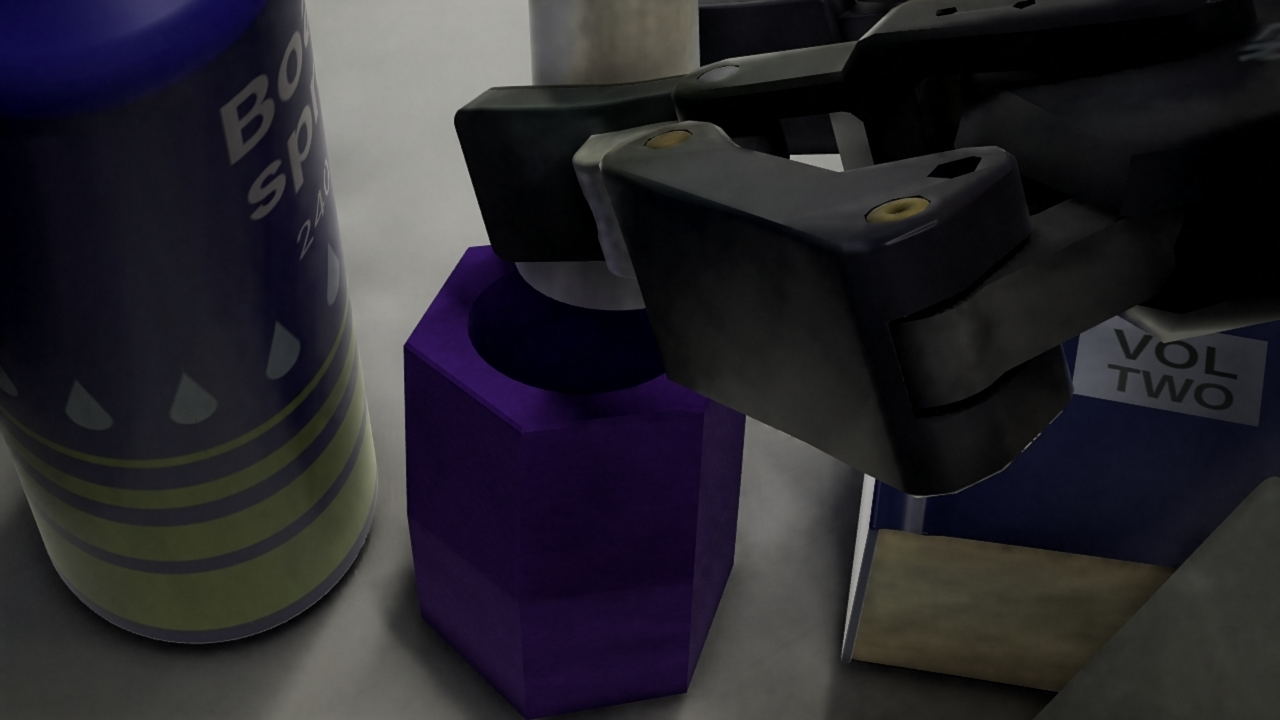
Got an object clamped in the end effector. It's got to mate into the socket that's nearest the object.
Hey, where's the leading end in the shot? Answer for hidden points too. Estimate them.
(621, 253)

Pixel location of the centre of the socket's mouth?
(581, 324)

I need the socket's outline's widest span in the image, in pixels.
226

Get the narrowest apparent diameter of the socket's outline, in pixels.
133

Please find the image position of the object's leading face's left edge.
(514, 255)

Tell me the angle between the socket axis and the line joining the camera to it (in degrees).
54

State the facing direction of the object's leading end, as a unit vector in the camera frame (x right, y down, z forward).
[0.03, 0.82, 0.57]

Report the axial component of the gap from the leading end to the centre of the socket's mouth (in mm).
6.3

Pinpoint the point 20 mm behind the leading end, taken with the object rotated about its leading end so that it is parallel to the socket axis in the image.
(626, 126)

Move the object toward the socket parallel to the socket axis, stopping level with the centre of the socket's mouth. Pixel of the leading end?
(620, 291)

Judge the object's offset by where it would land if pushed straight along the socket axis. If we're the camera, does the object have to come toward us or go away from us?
toward us

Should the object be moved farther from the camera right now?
No

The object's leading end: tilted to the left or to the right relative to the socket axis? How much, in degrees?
4 degrees right

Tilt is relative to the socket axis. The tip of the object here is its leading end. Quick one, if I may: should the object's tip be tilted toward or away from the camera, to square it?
Away

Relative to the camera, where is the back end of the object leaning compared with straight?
Away from the camera
